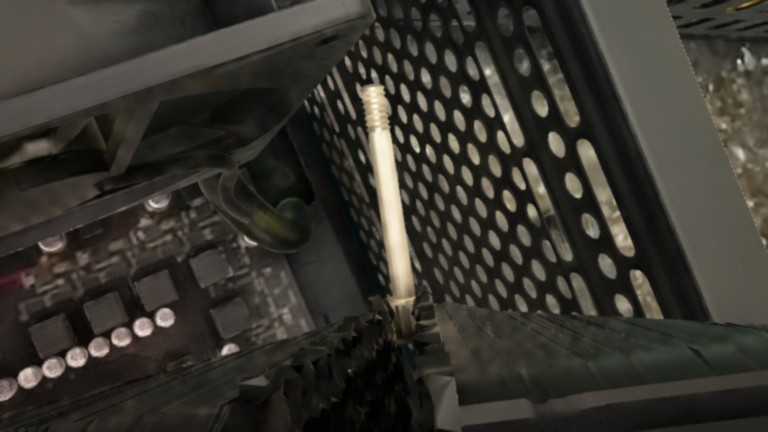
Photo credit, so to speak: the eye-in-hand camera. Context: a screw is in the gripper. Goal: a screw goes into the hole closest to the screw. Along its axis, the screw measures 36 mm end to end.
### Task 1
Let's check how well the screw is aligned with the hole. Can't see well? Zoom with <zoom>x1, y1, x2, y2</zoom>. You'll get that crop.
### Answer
<zoom>180, 0, 610, 430</zoom>
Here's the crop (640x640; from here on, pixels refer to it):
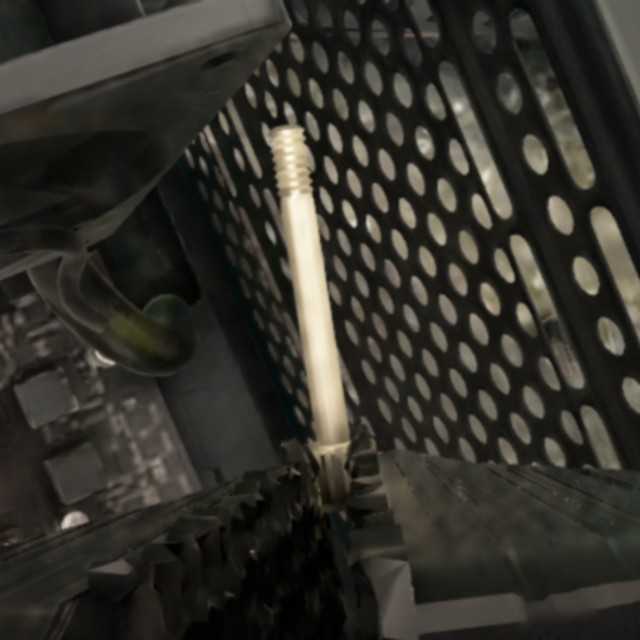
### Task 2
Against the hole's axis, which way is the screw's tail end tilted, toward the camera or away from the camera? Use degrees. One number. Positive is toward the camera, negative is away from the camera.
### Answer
1.1
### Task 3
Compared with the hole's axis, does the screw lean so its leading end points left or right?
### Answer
right
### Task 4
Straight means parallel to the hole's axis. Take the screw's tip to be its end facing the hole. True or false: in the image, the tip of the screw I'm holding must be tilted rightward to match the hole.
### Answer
False
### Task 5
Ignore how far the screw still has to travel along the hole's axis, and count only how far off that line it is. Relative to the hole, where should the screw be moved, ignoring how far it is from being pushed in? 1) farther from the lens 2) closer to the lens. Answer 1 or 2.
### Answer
1
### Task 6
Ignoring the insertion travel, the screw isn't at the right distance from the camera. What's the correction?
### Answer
Move it farther from the camera.
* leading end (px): (285, 126)
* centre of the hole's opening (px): (219, 59)
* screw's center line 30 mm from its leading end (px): (334, 442)
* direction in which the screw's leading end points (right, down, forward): [-0.15, -0.99, -0.03]
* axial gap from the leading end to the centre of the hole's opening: 8.4 mm
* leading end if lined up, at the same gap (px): (254, 142)
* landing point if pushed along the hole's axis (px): (249, 43)
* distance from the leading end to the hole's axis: 3.5 mm
